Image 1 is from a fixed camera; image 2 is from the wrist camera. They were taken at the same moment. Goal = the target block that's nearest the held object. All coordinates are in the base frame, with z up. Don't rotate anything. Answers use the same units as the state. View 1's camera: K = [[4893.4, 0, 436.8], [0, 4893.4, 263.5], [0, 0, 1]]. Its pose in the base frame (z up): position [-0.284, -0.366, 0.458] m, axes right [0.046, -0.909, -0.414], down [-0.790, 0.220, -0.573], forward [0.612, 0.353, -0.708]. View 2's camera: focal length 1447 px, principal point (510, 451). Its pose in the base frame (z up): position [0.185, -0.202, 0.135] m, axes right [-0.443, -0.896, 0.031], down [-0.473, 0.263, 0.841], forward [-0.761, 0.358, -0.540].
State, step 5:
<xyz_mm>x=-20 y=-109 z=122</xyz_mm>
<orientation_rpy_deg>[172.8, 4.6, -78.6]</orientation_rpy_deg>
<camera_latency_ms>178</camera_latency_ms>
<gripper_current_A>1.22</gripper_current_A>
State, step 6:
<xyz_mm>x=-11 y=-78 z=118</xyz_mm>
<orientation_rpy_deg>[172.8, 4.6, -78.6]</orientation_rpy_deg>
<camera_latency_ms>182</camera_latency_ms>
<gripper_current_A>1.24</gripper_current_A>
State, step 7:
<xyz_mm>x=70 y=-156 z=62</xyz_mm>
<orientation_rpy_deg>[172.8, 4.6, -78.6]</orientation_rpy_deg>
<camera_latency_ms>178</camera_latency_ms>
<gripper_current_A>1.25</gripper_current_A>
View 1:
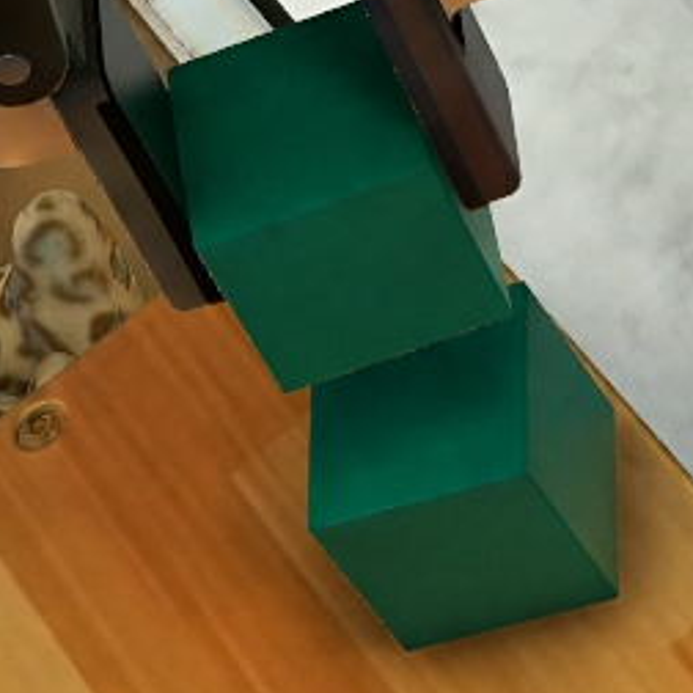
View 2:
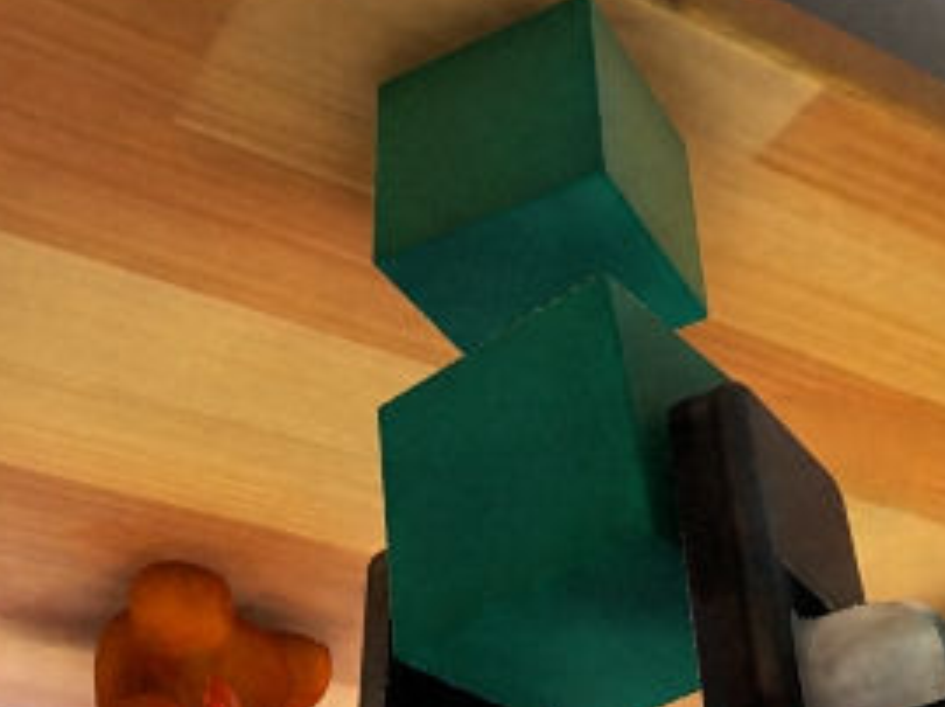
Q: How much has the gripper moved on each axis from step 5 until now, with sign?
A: x=90 y=-47 z=-60
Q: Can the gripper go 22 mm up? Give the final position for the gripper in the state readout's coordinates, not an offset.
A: x=70 y=-156 z=84
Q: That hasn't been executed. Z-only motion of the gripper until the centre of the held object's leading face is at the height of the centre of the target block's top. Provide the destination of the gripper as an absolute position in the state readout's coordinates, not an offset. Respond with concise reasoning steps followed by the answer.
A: Now at x=70 y=-156 z=62
Move by x=0 y=0 z=-20
x: 70 + 0 = 70
y: -156 + 0 = -156
z: 62 - 20 = 42
Final answer: x=70 y=-156 z=42
